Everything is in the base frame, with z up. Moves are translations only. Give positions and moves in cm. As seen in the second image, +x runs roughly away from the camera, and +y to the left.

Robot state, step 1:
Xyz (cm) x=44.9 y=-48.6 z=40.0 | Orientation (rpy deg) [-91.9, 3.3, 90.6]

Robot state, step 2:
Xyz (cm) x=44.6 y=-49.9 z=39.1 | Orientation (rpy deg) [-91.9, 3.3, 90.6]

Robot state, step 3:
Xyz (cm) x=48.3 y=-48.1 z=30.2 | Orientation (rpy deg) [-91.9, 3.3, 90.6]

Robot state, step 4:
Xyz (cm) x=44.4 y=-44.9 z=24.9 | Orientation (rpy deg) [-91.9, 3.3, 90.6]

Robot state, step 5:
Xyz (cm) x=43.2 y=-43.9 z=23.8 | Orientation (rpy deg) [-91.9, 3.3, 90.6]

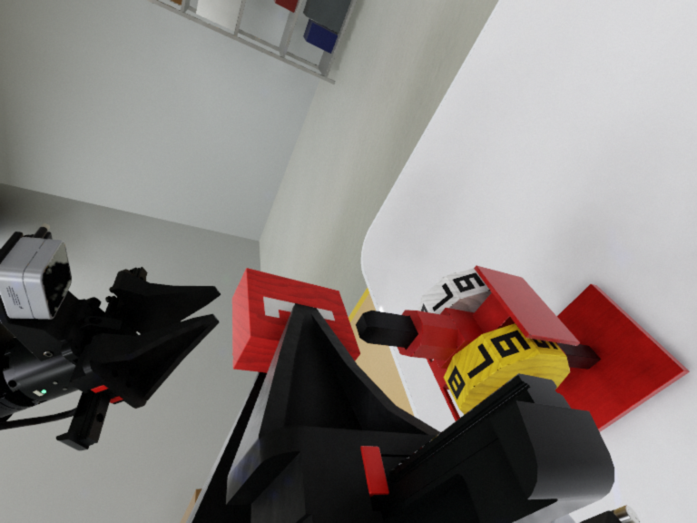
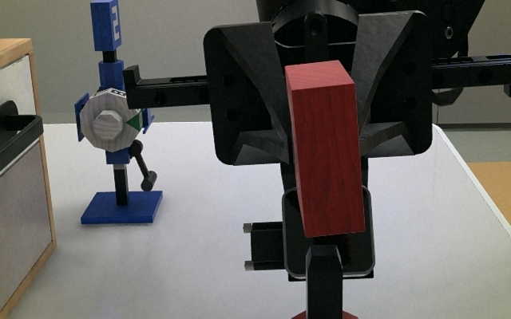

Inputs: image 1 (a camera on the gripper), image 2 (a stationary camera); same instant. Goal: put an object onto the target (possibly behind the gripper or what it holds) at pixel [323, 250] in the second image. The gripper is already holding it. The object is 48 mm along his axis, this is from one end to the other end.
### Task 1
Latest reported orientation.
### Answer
[-91.9, 3.3, 90.6]
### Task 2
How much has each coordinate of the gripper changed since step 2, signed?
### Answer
x=-1.4 y=6.0 z=-15.3
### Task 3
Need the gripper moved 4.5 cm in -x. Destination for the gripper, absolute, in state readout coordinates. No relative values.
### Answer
x=38.7 y=-43.9 z=23.8
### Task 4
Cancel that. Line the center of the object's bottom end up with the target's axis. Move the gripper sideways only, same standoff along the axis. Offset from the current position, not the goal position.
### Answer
x=-0.5 y=0.2 z=0.0
